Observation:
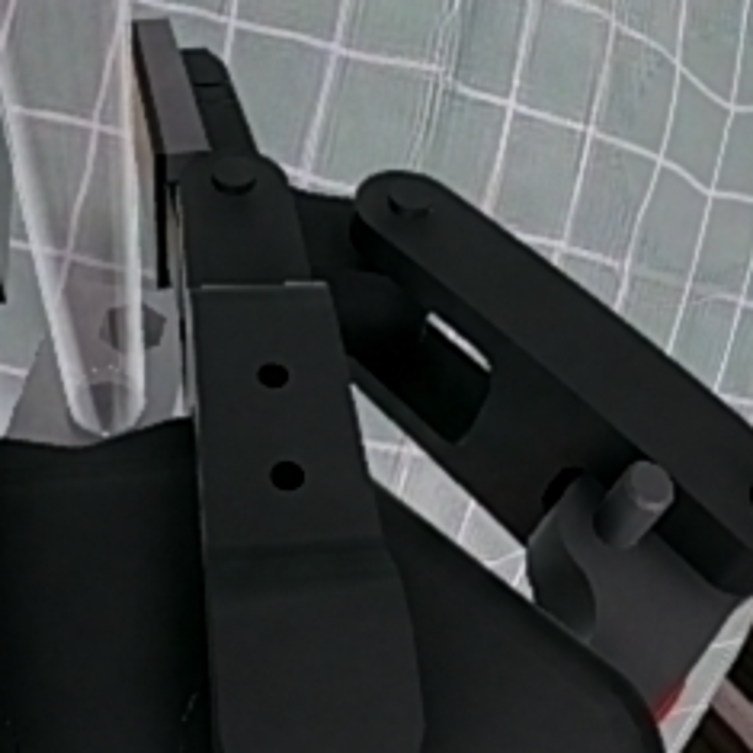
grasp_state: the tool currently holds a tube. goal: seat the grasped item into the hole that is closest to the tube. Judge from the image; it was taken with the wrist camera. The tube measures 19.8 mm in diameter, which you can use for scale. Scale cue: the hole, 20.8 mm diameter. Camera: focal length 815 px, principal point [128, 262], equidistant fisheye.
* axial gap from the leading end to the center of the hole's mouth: 4.1 mm
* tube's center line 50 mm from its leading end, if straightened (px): [87, 266]

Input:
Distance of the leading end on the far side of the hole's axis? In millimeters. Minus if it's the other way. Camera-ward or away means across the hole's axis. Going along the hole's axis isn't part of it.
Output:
+1.1
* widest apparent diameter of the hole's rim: 78 px
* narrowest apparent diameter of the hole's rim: 63 px
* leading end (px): [107, 400]
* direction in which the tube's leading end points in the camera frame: [0.03, 0.54, 0.84]

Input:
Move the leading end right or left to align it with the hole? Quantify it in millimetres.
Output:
left, 1.1 mm

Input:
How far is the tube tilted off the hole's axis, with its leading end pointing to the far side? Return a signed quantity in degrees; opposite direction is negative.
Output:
+12.5

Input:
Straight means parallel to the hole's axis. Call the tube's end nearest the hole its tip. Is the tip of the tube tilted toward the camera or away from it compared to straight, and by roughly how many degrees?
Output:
Away from the camera, 12.5°
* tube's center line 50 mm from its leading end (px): [93, 306]
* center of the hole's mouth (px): [104, 413]
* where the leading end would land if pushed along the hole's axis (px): [108, 409]
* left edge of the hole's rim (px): [66, 419]
